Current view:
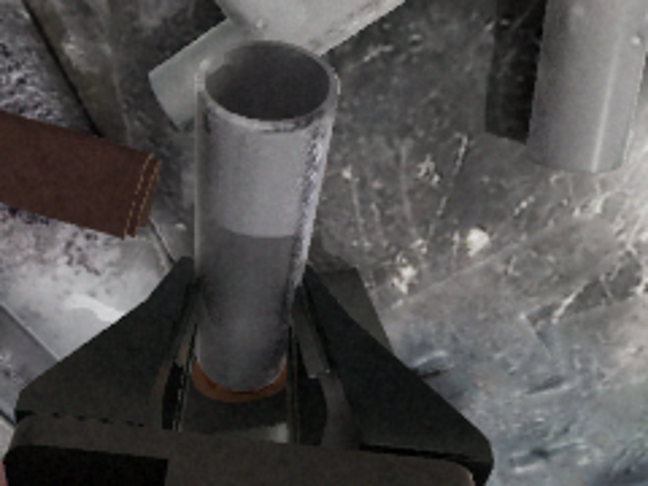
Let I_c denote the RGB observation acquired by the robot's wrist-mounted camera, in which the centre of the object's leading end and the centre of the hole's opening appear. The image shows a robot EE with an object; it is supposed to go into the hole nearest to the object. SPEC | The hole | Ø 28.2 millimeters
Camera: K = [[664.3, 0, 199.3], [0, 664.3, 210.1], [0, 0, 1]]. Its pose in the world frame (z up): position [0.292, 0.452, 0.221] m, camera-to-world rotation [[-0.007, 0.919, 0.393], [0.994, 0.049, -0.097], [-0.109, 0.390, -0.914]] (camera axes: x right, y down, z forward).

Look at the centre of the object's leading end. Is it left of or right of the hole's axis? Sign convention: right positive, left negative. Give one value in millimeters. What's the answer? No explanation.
-0.8
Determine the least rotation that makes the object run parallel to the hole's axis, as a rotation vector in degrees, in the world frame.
[5, -24, 14]
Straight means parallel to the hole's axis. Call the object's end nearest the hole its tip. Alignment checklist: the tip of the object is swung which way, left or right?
left
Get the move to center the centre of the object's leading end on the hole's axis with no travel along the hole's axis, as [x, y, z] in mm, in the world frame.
[0.0, 0.0, -4.8]
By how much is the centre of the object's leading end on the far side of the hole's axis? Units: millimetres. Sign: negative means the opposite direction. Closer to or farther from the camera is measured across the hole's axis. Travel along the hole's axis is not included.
-4.7
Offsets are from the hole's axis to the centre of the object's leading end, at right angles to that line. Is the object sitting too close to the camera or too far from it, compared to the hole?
Too close
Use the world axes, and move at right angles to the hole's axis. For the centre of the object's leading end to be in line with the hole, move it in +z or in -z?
-z
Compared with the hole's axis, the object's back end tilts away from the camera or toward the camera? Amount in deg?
27 deg toward
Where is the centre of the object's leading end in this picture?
(241, 350)
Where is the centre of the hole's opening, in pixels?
(247, 364)
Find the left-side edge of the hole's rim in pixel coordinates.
(201, 374)
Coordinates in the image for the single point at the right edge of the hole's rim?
(292, 354)
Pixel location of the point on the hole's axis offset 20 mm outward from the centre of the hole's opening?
(235, 308)
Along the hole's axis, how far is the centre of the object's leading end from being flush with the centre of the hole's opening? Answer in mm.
8.6 mm
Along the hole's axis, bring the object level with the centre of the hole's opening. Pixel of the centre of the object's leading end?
(246, 374)
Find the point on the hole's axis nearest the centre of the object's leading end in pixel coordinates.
(242, 340)
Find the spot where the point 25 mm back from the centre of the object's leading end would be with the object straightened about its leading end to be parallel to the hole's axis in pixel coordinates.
(225, 275)
